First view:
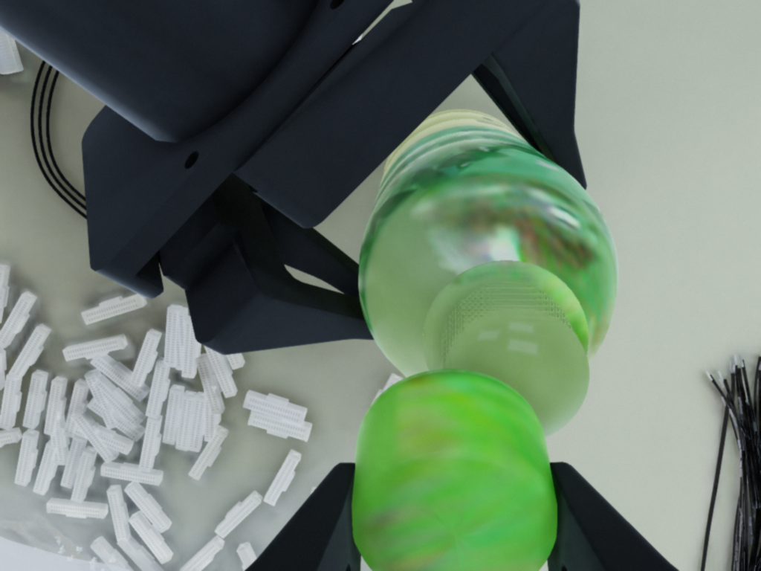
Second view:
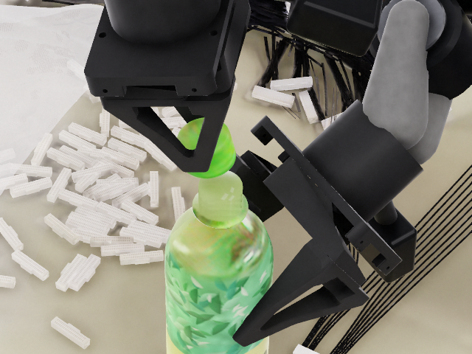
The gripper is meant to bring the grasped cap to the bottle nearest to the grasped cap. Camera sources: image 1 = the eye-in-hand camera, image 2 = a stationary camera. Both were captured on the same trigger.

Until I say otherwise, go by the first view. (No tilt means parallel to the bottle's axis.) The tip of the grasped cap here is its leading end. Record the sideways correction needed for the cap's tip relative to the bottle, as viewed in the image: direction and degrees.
Left, 2°
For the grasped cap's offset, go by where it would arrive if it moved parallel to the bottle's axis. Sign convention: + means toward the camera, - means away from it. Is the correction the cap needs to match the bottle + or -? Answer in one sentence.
The correction is +.
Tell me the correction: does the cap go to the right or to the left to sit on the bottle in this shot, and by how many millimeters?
To the right, 12.4 millimeters
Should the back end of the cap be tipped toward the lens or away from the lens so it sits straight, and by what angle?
Toward the lens, 11°
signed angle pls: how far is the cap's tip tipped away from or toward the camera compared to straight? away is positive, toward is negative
-11°
